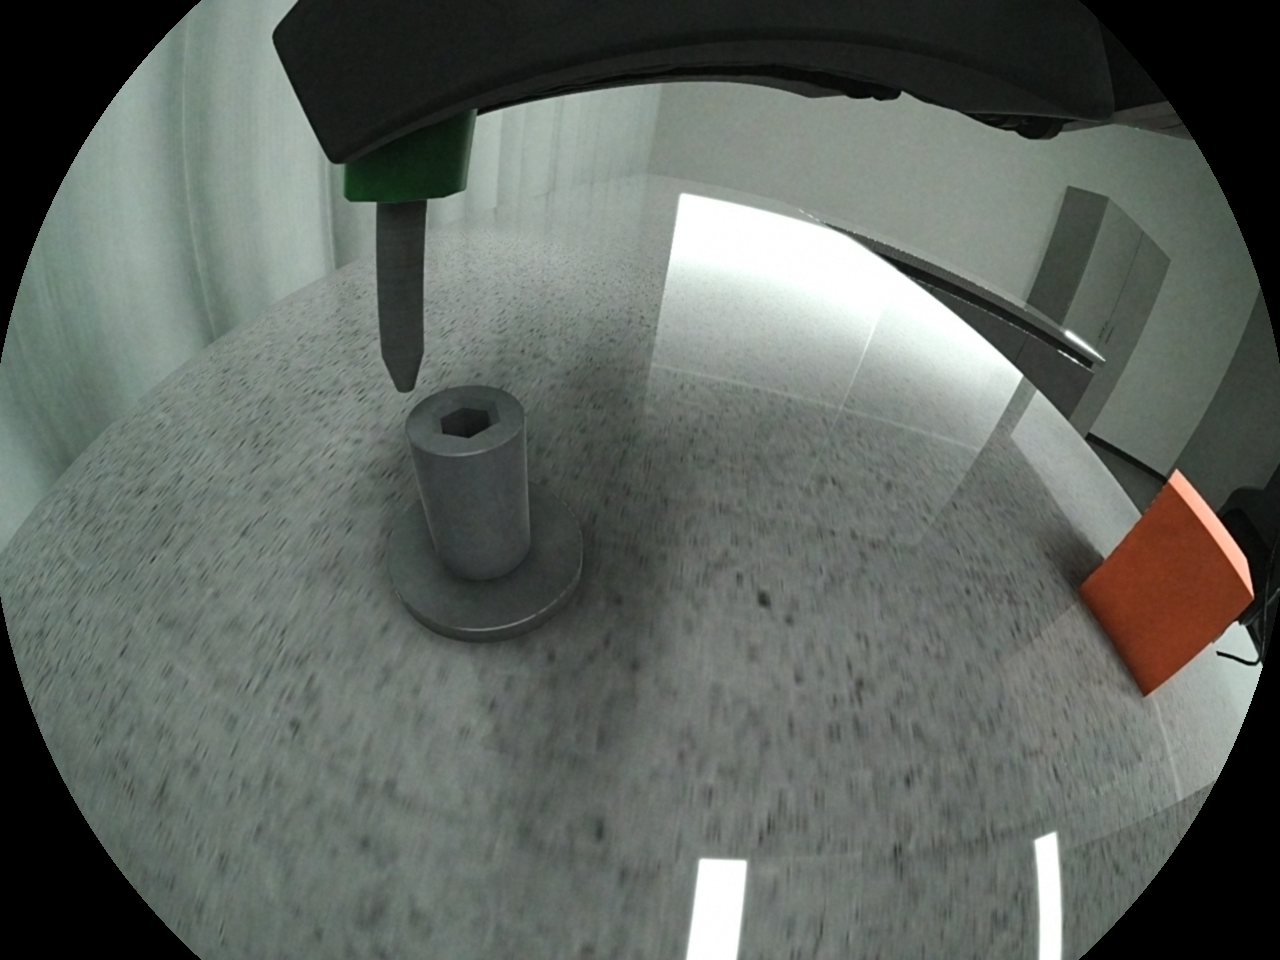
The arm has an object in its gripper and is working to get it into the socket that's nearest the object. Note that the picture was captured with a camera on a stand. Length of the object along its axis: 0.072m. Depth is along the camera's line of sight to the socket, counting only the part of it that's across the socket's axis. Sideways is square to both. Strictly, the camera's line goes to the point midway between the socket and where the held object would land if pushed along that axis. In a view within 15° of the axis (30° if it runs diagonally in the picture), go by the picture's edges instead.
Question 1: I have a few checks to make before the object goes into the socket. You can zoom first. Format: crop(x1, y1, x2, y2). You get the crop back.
crop(260, 240, 560, 540)
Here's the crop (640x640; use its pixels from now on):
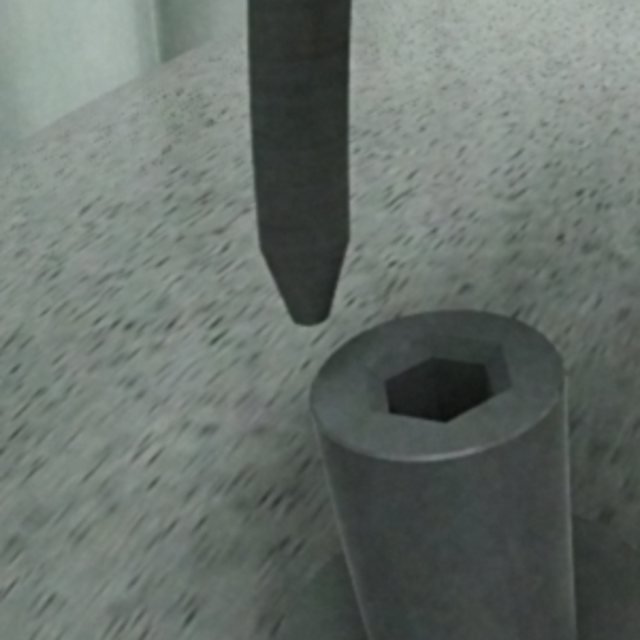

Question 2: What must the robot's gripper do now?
Tilt the object's top 4.2 degrees left and 4.2 degrees away from the camera, pivoting on its bottom. Move the object 0.96 cm right. Then push it straight in.

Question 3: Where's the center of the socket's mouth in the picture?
(436, 374)

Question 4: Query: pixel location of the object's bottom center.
(310, 317)

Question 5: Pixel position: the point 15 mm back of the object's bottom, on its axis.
(300, 138)

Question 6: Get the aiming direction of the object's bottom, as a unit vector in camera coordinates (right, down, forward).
[-0.23, 0.70, 0.67]

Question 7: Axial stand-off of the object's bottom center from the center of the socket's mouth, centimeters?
0.75 cm

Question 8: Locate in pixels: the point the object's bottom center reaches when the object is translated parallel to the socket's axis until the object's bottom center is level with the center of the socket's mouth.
(325, 396)
